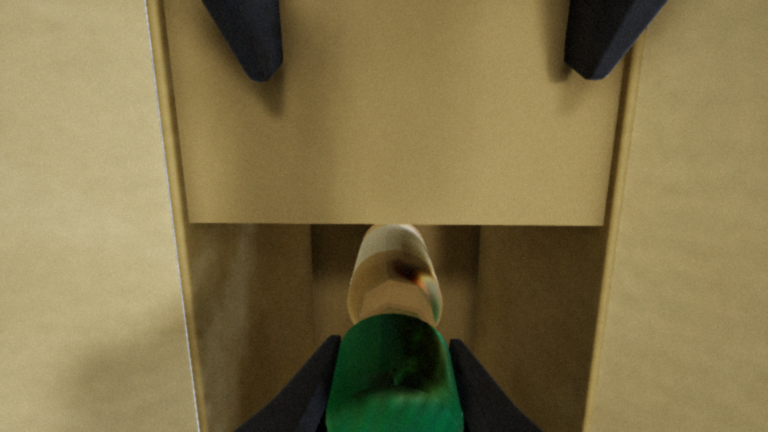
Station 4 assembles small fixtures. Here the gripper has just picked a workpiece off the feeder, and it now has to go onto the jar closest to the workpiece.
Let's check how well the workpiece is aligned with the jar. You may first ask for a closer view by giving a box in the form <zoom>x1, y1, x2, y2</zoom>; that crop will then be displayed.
<zoom>250, 222, 460, 432</zoom>
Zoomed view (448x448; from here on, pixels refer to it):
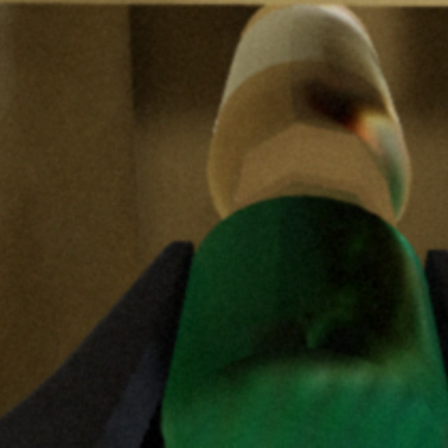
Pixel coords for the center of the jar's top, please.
(309, 254)
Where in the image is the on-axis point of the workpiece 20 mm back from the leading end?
(304, 425)
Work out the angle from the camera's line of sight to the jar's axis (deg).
31°
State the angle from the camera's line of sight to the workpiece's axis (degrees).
42°
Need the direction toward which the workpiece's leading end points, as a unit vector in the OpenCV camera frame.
[0.04, -0.35, 0.94]
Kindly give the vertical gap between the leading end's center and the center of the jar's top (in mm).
12.4 mm
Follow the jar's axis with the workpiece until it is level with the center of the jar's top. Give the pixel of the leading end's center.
(307, 244)
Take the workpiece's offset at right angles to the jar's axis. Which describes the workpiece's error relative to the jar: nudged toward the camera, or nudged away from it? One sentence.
It's nudged toward the camera.
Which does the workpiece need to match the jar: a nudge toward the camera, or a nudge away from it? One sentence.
It needs a nudge away from the camera.
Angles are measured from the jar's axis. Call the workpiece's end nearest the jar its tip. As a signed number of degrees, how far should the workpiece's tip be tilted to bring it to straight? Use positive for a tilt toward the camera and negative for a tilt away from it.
-8°
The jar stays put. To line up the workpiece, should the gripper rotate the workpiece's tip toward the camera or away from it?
Rotate the tip 8° away from the camera.
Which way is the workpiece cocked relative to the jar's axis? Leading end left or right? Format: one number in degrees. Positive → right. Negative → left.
0
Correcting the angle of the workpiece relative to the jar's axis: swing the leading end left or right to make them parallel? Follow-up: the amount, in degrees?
0°
